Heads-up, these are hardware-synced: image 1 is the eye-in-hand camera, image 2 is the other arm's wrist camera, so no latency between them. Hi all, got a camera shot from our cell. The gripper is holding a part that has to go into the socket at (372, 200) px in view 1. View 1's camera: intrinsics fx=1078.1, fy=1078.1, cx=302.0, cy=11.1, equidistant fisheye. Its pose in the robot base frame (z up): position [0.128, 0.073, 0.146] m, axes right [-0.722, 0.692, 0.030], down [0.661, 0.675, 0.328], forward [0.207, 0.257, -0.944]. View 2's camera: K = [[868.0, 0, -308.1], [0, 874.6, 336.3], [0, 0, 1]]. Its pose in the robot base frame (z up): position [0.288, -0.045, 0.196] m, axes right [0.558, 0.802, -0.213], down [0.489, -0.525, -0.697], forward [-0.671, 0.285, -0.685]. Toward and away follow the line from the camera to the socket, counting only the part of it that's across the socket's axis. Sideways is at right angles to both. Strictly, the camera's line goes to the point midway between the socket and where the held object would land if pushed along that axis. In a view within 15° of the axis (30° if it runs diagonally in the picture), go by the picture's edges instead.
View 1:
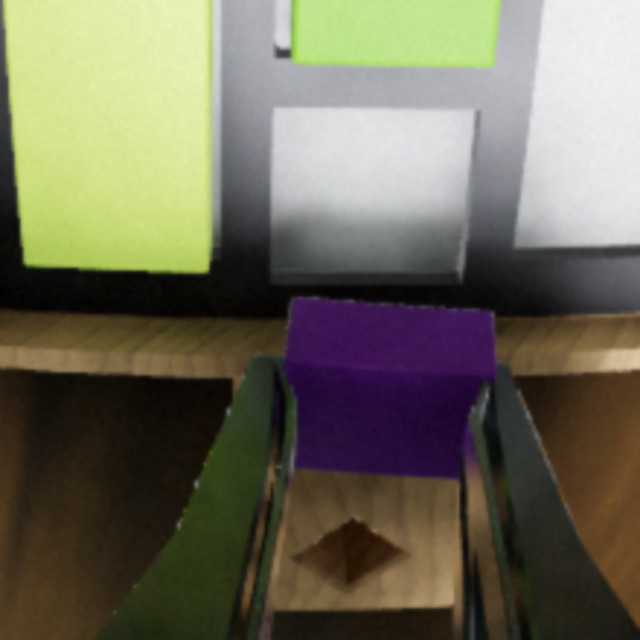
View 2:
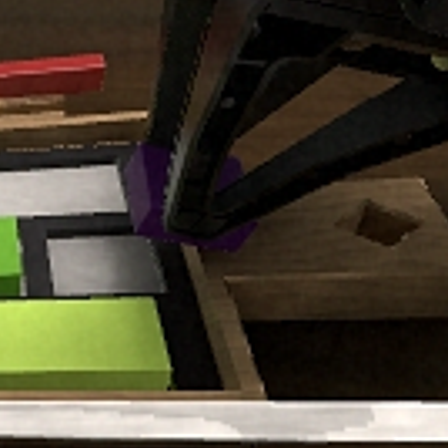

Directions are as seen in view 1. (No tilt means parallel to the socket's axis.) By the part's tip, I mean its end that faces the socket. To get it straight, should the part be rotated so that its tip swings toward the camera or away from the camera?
Away from the camera

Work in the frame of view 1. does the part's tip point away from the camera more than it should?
no

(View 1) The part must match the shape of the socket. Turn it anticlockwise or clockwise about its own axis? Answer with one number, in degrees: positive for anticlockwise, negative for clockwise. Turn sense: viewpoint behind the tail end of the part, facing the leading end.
1

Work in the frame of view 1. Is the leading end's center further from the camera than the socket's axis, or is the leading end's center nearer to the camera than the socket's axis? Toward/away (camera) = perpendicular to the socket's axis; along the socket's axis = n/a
further

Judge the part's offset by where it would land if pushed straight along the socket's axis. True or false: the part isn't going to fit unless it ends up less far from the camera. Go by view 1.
True

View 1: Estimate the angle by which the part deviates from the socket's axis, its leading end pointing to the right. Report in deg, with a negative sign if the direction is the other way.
9
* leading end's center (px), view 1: (383, 362)
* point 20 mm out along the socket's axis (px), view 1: (385, 274)
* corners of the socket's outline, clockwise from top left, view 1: (272, 106), (482, 109), (462, 284), (268, 284)
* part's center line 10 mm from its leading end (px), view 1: (381, 419)
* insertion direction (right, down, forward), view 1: [-0.03, -0.33, 0.94]
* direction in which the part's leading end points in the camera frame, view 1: [0.08, -0.57, 0.82]
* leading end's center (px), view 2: (177, 210)
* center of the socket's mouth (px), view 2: (103, 259)
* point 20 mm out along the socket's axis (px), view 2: (111, 205)
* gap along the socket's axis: 15.8 mm
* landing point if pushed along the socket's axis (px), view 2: (168, 253)
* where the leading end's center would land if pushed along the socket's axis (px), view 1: (373, 299)

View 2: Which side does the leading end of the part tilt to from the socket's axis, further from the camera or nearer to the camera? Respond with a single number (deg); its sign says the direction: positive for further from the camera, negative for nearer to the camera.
2
